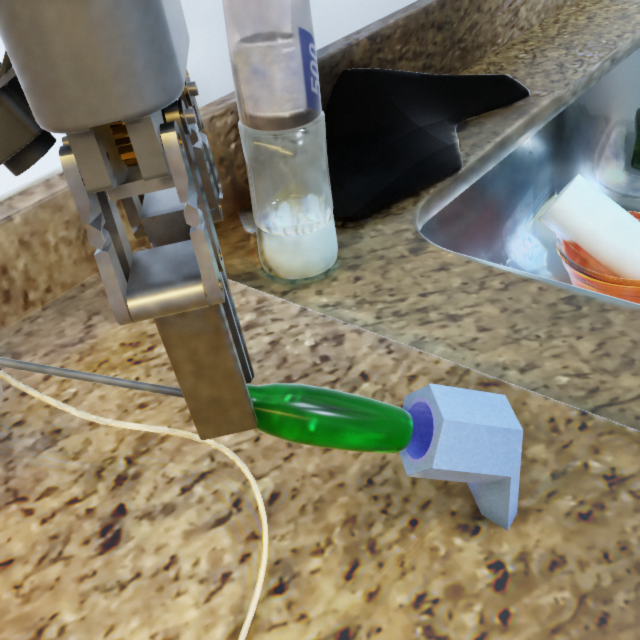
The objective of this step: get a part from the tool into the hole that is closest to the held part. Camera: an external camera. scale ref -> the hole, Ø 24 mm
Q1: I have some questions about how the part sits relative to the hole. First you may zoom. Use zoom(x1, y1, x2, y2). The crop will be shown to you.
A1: zoom(160, 240, 480, 560)
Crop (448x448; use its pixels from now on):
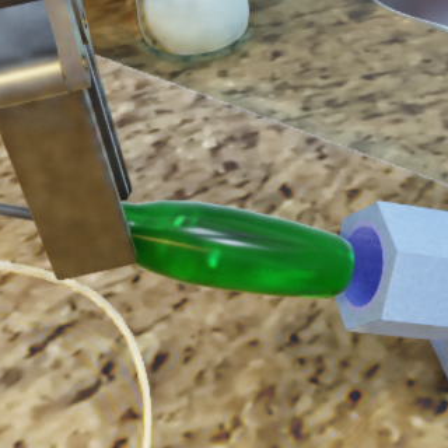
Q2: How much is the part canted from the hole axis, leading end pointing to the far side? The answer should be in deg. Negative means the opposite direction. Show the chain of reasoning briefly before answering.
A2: Leading end at (347, 269)
50 mm back along its center line: (185, 241)
If it were straight, that would be at (189, 249)
The difference has a component of 5.2 px to the far side
At about 1.31 px/mm, that's 5.2 / 1.31 = 4.0 mm
Its rear end leans asin(4.0 / 50) = 5° that way, so its leading end points to the near side
Answer: -5
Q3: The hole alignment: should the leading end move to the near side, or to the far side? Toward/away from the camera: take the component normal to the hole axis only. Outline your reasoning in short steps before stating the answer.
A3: Leading end at (347, 269), hole at (361, 266)
Gap along the axis ≈ 6.3 mm
Pushed straight in, it lands at (365, 271)
Its miss has a component of 5.1 px to the near side
Scale that way ≈ 1.72 px/mm
Offset = 5.1 / 1.72 = 3.0 mm
Answer: far side
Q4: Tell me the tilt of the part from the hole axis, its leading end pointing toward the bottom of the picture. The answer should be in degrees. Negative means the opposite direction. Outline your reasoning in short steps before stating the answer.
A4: Leading end at (347, 269)
50 mm back along its center line: (185, 241)
If it were straight, that would be at (189, 249)
The difference has a component of 8.0 px toward the top of the picture
At about 3.63 px/mm, that's 8.0 / 3.63 = 2.2 mm
Its rear end leans asin(2.2 / 50) = 3° that way, so its leading end points toward the bottom of the picture
Answer: 3
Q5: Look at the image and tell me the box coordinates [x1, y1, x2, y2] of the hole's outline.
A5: [341, 225, 383, 307]
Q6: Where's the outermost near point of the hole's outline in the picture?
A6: (382, 268)
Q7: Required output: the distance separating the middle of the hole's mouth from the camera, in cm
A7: 33.4 cm
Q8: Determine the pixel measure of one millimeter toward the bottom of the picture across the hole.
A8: 3.4
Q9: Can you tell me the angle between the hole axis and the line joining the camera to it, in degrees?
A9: 60°
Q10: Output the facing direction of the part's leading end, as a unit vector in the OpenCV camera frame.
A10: [0.93, 0.20, 0.30]
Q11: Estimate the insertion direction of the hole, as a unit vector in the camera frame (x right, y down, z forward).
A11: [0.91, 0.16, 0.38]
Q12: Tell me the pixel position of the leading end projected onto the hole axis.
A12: (342, 263)
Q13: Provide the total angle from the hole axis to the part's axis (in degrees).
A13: 5°
